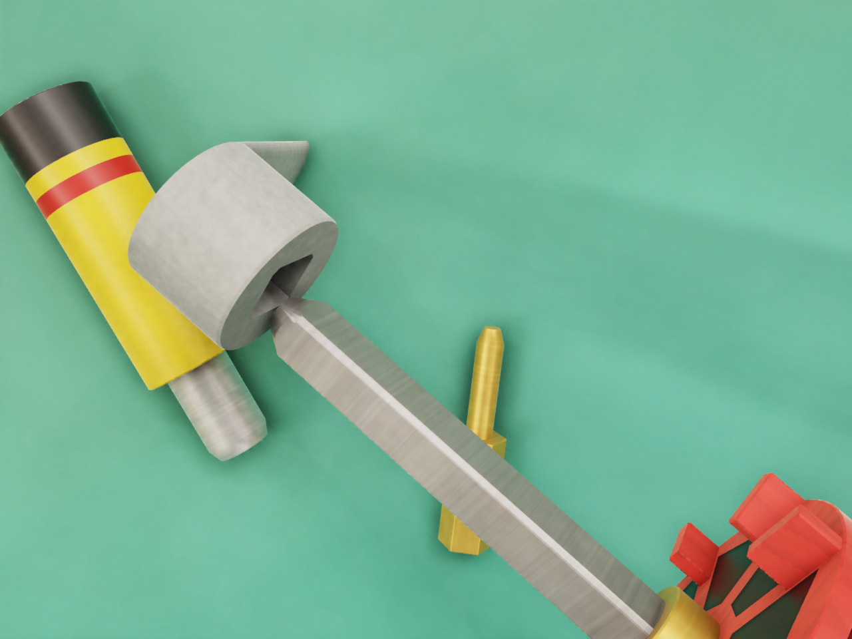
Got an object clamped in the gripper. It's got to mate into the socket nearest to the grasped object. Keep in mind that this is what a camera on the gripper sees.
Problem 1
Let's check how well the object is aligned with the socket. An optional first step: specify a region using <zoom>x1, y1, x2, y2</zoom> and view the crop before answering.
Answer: <zoom>120, 190, 380, 450</zoom>
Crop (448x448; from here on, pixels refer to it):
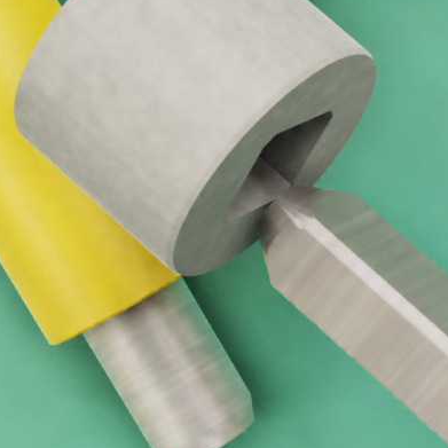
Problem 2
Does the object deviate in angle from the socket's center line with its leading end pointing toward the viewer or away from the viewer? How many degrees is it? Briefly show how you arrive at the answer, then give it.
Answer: If it were straight, the object would be seen about 74° from end-on
It's seen about 74° from end-on
Its back end leans 74 - 74 = 0°
So: 0°
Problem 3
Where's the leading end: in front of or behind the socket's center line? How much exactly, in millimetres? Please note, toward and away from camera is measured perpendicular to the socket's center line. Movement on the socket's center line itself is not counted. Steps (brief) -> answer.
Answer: Leading end at (278, 208), socket at (278, 167)
Gap along the axis ≈ 0.5 mm
Pushed straight in, it lands at (275, 204)
Its miss has a component of 23.1 px away from the viewer
Scale that way ≈ 3.01 px/mm
Offset = 23.1 / 3.01 = 7.7 mm
So: 7.7 mm behind
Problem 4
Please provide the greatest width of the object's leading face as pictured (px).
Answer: 81
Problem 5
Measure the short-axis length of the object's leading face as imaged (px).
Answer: 22
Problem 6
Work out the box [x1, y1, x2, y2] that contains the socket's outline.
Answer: [216, 107, 338, 228]
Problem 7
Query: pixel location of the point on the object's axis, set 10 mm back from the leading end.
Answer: (353, 274)
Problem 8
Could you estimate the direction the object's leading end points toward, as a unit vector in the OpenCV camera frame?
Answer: [-0.75, -0.65, 0.15]
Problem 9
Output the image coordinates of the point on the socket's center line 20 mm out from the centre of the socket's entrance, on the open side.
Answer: (438, 307)
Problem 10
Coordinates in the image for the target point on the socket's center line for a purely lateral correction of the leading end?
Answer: (281, 170)
